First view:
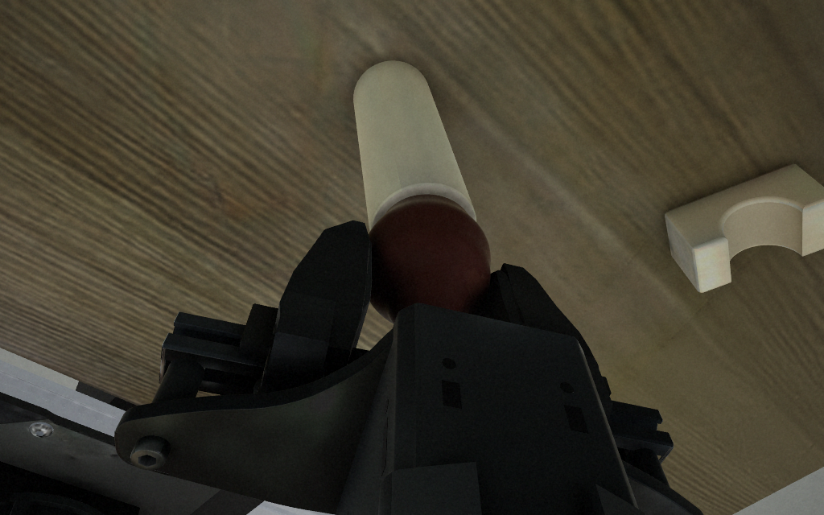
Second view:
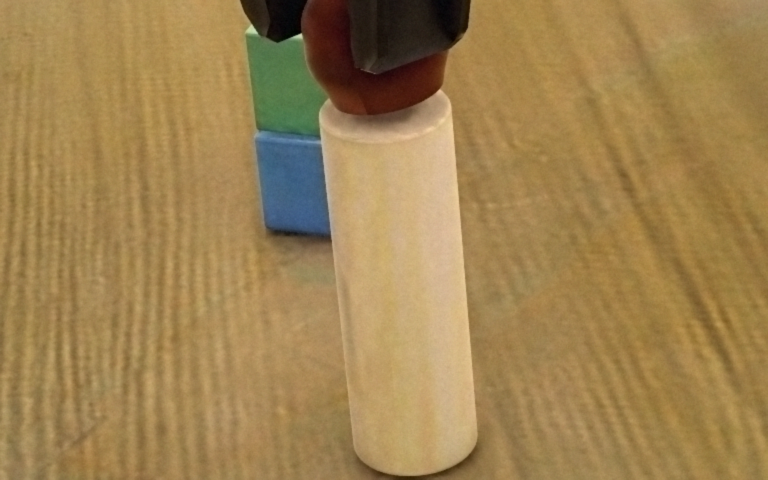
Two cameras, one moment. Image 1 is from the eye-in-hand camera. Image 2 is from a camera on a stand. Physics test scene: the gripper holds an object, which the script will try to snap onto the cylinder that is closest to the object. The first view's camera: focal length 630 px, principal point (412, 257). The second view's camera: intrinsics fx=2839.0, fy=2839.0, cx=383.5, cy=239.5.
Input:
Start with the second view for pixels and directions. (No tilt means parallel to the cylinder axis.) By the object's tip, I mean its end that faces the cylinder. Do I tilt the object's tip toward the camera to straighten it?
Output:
No.
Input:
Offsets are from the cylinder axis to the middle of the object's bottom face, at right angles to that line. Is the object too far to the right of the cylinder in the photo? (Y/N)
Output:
Y
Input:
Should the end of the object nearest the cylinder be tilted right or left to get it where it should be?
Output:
left
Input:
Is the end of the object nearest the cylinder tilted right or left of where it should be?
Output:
right
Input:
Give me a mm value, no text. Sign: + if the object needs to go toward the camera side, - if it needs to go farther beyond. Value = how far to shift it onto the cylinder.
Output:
1.3
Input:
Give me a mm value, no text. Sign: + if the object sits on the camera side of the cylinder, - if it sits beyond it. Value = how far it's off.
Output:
-1.3
